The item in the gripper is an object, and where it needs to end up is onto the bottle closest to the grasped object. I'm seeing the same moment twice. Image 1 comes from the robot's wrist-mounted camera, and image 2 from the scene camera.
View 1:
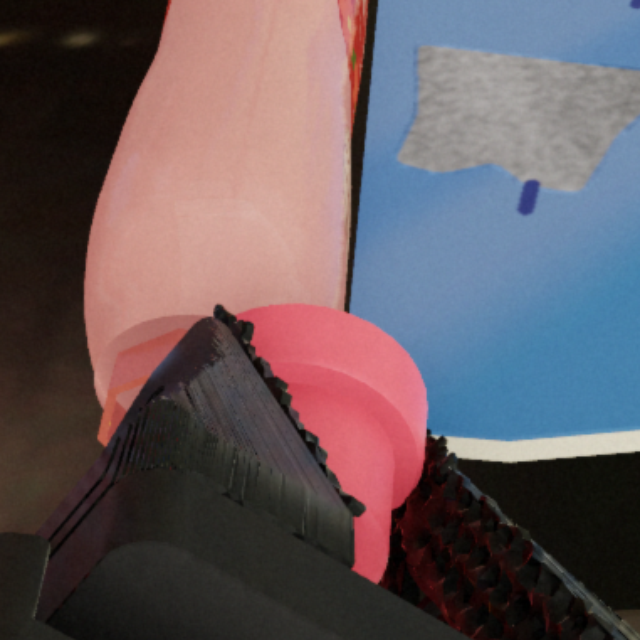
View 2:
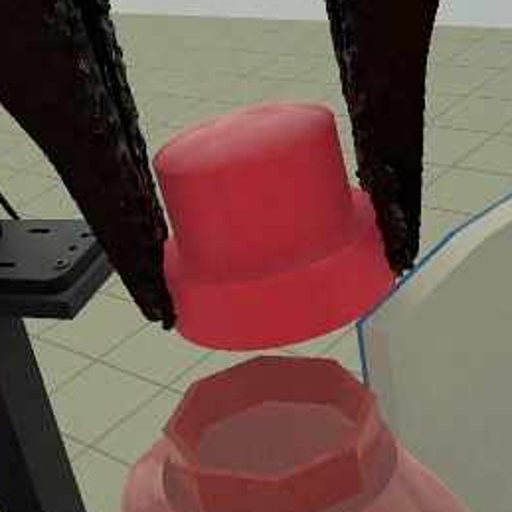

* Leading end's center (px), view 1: [302, 401]
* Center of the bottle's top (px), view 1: [191, 434]
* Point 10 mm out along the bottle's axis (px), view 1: [181, 487]
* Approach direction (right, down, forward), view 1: [0.05, -0.57, 0.82]
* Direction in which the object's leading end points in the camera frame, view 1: [0.06, -0.49, 0.87]
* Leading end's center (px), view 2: [281, 289]
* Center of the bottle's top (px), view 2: [267, 412]
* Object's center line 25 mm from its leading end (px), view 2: [243, 144]
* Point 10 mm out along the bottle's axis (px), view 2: [255, 354]
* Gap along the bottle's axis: 5.9 mm
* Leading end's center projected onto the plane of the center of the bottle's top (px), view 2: [287, 321]
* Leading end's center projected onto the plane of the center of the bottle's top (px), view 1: [306, 370]
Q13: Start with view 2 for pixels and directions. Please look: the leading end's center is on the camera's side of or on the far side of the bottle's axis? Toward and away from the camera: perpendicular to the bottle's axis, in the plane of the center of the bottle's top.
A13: Far side
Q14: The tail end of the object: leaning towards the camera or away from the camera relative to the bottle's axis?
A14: Away
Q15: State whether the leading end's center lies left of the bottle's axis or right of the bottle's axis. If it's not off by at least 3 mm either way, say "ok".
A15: Right
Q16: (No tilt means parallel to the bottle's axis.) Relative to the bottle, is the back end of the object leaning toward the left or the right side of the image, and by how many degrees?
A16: Toward the left side, 4 degrees
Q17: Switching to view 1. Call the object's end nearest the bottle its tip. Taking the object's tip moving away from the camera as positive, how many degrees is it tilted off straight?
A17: 5°
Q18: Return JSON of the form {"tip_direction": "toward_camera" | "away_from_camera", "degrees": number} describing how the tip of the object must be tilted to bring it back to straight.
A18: {"tip_direction": "toward_camera", "degrees": 5}
